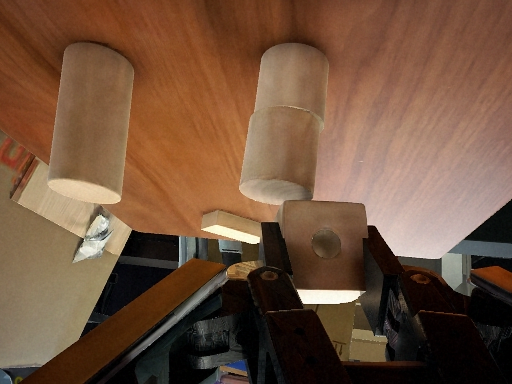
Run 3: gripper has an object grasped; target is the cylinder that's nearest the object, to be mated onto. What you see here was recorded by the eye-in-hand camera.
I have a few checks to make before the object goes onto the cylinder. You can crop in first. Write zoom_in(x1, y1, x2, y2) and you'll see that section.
zoom_in(210, 80, 450, 320)
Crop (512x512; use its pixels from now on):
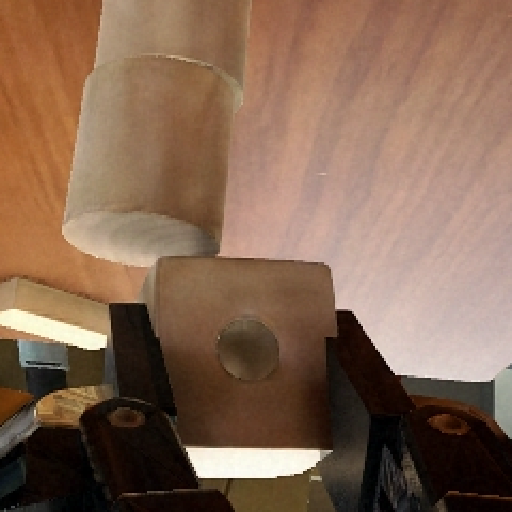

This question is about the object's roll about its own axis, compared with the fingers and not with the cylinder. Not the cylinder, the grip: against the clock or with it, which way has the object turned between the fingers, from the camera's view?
with

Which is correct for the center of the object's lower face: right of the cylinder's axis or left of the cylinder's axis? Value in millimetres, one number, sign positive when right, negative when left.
15.3

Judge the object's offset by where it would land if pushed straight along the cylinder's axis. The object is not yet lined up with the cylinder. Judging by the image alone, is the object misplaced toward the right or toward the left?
Toward the right

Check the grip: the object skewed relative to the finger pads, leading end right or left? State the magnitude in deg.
0°

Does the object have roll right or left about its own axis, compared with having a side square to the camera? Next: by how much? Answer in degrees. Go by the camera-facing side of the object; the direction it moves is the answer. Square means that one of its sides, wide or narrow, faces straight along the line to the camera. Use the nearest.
right, 13°

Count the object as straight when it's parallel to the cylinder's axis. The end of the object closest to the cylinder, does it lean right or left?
It leans left.

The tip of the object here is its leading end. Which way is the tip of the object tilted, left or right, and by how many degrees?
Left, 6 degrees

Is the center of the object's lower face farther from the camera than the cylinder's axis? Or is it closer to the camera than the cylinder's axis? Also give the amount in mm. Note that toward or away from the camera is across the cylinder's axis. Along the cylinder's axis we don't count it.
closer, 3.7 mm

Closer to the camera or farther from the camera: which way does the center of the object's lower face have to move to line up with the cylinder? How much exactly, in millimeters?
farther, 3.7 mm

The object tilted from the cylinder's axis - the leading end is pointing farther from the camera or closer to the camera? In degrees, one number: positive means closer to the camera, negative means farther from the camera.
-2

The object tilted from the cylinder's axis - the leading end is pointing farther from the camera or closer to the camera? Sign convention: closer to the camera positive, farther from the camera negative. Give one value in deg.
-2
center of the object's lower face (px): [224, 285]
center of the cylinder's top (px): [140, 242]
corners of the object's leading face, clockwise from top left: [154, 252], [333, 261], [284, 314], [130, 307]

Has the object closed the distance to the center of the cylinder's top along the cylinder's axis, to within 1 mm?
no
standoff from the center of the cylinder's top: 7.7 mm
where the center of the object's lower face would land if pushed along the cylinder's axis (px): [228, 243]
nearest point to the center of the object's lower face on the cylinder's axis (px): [136, 283]
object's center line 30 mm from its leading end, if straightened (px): [210, 461]
